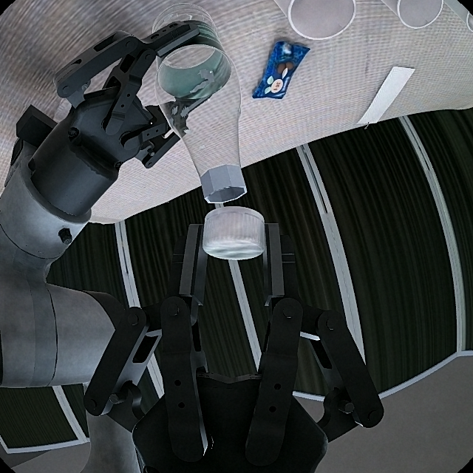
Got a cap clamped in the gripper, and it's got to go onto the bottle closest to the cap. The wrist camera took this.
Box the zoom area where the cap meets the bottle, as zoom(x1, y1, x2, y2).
zoom(180, 170, 290, 280)
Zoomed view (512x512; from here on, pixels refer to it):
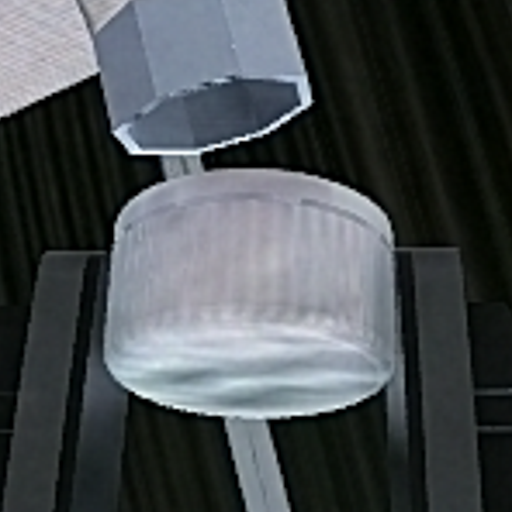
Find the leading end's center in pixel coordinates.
[253, 238]
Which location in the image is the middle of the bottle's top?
[215, 117]
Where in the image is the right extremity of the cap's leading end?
[392, 234]
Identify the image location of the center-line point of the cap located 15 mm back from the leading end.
[250, 361]
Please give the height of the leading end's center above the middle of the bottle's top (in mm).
18.1 mm
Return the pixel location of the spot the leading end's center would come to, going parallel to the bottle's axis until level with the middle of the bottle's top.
[216, 94]
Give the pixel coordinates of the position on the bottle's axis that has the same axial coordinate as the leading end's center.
[250, 253]
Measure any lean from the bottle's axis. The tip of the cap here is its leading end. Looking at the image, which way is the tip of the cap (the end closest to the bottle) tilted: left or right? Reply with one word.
right
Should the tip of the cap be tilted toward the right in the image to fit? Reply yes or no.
no
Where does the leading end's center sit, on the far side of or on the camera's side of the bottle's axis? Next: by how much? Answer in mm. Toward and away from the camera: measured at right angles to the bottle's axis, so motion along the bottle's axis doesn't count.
camera's side, 7.8 mm
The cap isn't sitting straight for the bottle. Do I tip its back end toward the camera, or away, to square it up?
Away
